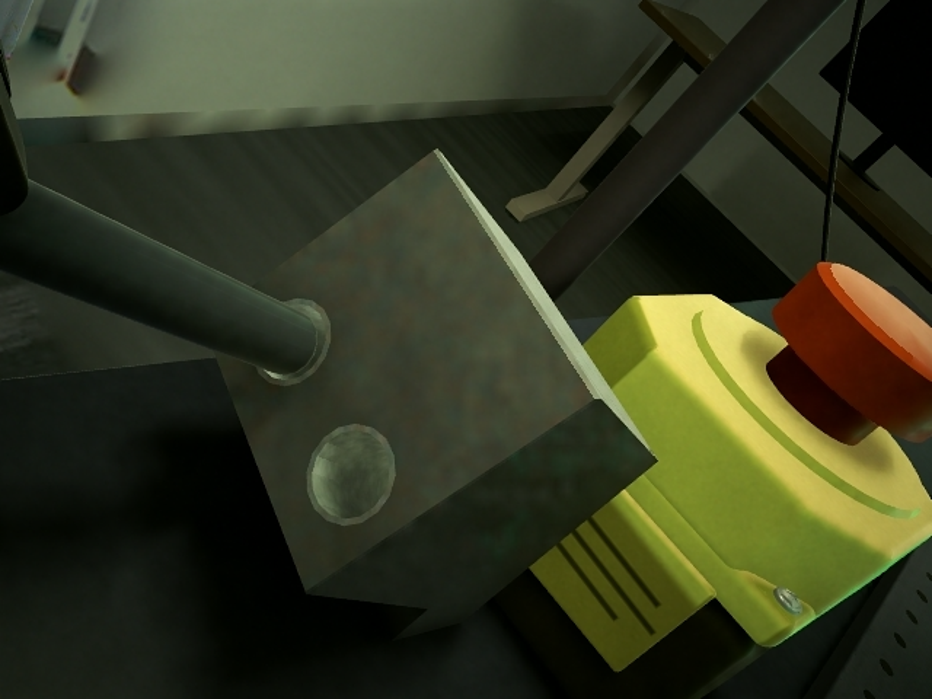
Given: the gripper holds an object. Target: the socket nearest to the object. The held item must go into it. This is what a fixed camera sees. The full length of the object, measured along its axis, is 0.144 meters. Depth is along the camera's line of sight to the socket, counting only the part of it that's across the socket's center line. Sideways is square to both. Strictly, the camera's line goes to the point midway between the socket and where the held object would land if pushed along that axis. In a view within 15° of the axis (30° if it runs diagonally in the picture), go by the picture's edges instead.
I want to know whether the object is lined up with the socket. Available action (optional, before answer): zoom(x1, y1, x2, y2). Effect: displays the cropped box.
zoom(80, 130, 440, 490)
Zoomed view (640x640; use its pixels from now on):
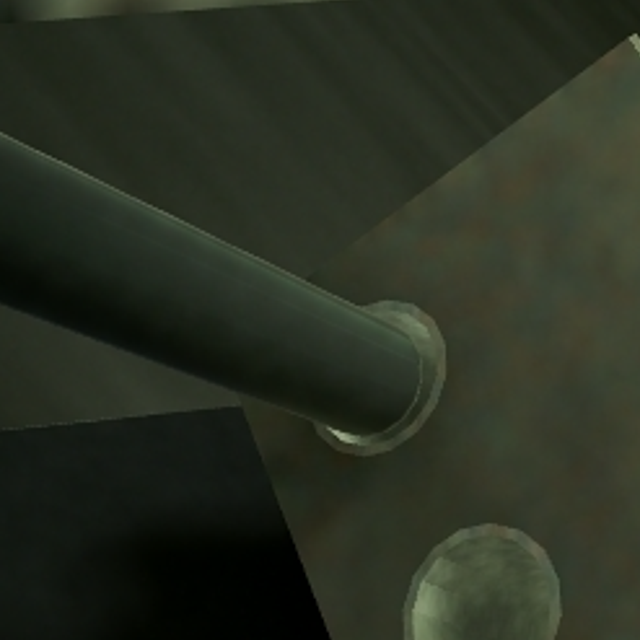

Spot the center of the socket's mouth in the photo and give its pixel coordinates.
(375, 376)

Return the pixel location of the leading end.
(384, 384)

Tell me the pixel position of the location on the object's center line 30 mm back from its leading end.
(133, 276)

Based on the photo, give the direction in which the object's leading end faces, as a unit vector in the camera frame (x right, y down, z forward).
[0.47, 0.27, 0.84]

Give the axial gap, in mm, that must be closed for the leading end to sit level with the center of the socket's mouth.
5.9 mm

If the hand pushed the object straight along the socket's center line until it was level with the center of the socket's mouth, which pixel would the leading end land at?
(419, 404)

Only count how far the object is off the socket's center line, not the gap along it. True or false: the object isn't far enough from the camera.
True

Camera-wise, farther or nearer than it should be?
Nearer

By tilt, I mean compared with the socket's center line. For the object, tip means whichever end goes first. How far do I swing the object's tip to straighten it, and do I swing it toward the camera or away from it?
3°, away from the camera

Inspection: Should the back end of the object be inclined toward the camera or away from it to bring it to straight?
The back end should be inclined 3° toward the camera.

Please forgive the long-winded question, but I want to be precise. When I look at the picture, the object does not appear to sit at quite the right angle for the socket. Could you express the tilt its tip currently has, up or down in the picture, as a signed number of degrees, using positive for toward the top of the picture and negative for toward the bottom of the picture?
+5°

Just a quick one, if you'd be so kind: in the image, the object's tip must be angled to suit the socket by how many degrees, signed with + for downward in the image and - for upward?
+5°
